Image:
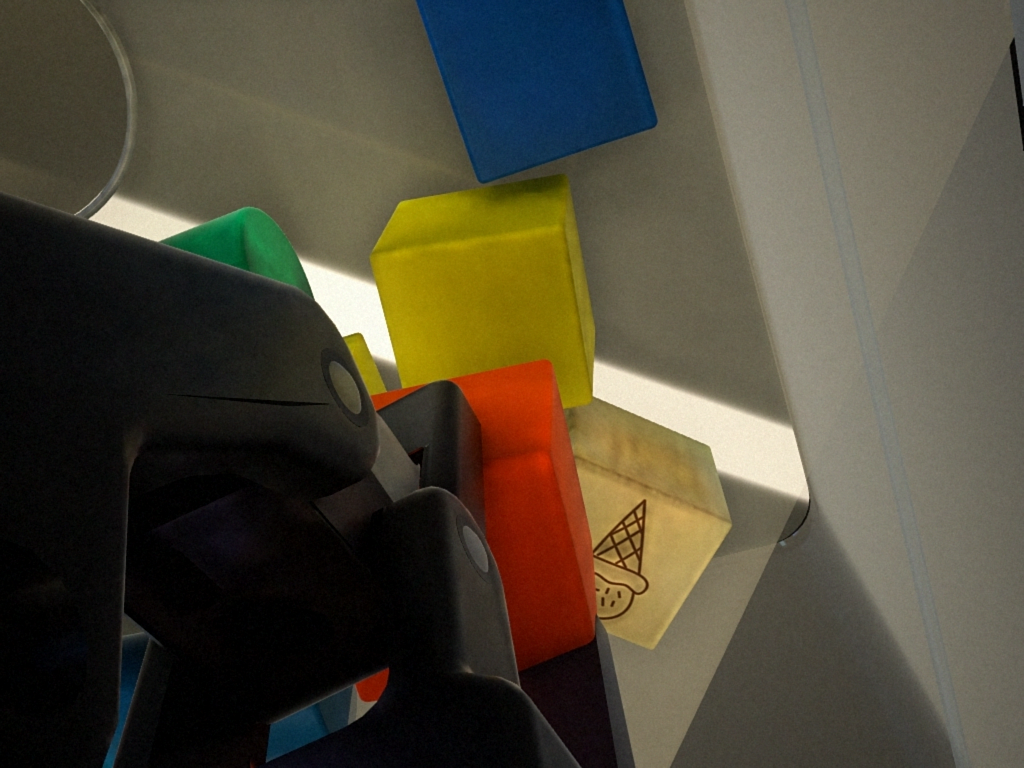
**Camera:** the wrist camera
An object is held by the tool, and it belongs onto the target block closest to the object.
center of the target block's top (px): (484, 334)
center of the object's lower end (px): (465, 472)
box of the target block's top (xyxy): [367, 223, 595, 436]
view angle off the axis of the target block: 22.3 deg
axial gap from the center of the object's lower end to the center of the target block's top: 27.6 mm
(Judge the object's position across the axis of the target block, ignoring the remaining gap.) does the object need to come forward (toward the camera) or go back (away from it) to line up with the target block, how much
forward, 9.1 mm
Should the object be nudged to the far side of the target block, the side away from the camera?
No
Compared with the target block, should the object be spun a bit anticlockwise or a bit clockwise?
clockwise
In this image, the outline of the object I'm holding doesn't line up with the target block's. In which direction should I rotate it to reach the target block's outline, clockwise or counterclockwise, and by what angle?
Clockwise, 2.9°.
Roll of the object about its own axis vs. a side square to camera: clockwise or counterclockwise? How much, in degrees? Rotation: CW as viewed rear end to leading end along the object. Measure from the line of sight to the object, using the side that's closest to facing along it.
counterclockwise, 21.0 deg
